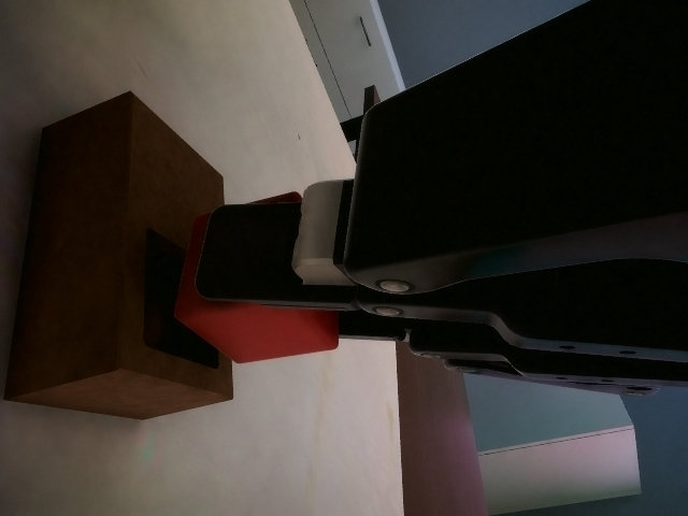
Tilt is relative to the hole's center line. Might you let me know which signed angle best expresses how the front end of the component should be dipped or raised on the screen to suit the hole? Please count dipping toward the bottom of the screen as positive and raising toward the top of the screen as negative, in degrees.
+4°
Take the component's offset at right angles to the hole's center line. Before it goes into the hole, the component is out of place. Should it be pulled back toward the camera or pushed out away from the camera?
Pulled back
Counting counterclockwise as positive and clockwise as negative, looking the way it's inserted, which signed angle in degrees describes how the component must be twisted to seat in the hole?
11°
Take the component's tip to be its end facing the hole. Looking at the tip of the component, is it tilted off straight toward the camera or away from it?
Away
